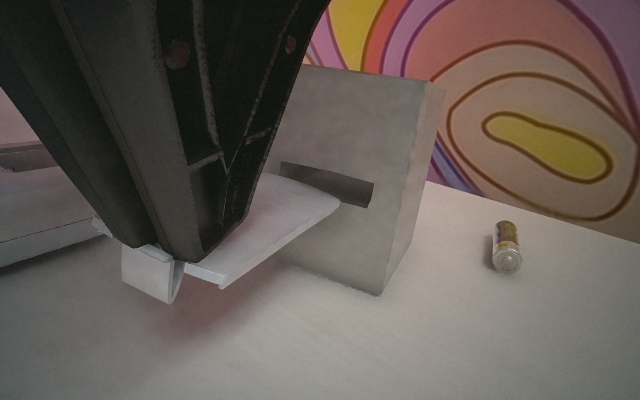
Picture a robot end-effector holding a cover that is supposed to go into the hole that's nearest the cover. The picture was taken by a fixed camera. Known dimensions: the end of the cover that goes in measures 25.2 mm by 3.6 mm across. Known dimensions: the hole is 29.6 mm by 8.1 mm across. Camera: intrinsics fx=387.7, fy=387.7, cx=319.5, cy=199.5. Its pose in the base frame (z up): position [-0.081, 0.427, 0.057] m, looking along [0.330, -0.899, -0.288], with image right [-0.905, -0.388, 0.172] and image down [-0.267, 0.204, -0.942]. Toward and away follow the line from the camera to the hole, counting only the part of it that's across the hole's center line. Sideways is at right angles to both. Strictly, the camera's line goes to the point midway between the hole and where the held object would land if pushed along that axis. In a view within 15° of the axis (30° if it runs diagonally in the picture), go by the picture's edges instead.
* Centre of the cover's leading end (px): [304, 187]

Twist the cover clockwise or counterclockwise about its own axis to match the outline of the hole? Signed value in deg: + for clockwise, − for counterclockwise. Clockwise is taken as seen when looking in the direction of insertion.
-6

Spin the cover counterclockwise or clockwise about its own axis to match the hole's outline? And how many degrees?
Counterclockwise, 6°
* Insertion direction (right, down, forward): [0.39, -0.20, 0.90]

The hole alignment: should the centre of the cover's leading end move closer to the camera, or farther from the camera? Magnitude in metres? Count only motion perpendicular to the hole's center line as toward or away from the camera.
Closer, 0.0056 m

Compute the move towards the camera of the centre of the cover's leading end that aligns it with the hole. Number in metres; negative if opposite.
0.0056
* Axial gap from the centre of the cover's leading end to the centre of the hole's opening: 0.0016 m

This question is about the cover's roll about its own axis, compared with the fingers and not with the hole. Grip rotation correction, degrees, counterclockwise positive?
+5°

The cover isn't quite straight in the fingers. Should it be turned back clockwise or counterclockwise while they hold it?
It should be turned back counterclockwise, 5 degrees.
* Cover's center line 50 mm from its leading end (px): [199, 231]

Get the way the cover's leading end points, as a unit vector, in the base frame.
[0.05, -1.00, -0.04]

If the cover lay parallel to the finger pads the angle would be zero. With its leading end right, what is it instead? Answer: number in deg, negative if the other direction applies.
-1
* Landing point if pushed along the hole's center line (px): [306, 186]

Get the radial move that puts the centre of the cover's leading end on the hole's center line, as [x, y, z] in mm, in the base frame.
[-5.2, 0.0, 2.4]

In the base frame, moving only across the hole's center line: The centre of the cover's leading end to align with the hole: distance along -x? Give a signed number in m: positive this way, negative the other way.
0.0052

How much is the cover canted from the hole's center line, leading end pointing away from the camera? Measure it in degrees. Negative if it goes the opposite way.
4

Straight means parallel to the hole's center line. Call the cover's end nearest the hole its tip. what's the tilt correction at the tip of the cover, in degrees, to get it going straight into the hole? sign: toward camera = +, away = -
+4°

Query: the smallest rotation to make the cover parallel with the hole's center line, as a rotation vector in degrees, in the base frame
[-2, 0, -3]
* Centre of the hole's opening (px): [323, 183]
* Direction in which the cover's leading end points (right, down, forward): [0.33, -0.18, 0.93]
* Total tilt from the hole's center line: 4°
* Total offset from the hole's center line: 0.0057 m
